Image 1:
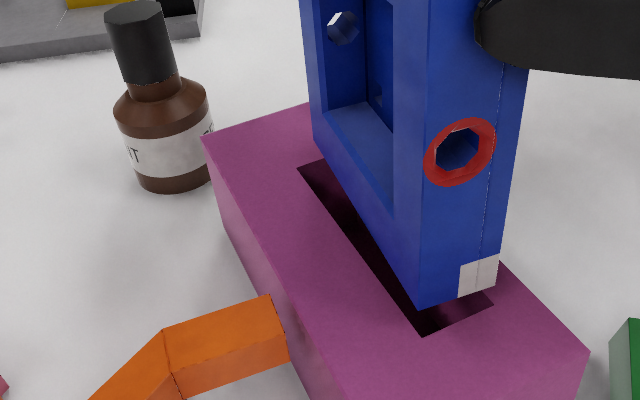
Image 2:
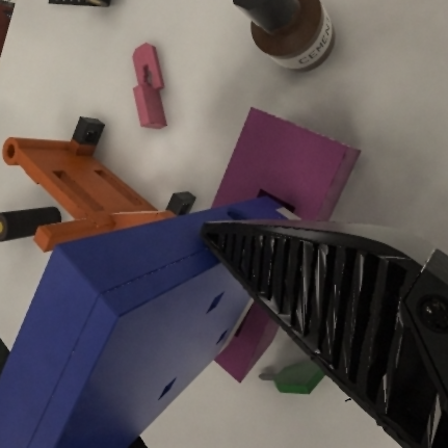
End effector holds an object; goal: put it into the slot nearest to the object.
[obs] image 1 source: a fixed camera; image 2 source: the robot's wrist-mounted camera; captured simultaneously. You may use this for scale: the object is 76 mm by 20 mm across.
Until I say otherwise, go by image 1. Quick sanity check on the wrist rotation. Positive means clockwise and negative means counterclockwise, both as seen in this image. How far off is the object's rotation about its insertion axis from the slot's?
5.7°
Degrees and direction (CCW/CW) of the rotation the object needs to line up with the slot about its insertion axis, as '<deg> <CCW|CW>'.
5.7 CCW
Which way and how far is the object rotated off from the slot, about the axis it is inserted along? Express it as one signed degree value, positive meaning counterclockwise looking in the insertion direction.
-5.7°
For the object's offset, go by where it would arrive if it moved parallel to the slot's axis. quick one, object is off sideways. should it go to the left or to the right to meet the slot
to the left
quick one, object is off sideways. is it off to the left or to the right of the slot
to the right
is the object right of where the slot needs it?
yes
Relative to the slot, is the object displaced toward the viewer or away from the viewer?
Away from the viewer
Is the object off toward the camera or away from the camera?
away from the camera
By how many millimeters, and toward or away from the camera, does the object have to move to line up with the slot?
1.5 mm toward the camera.
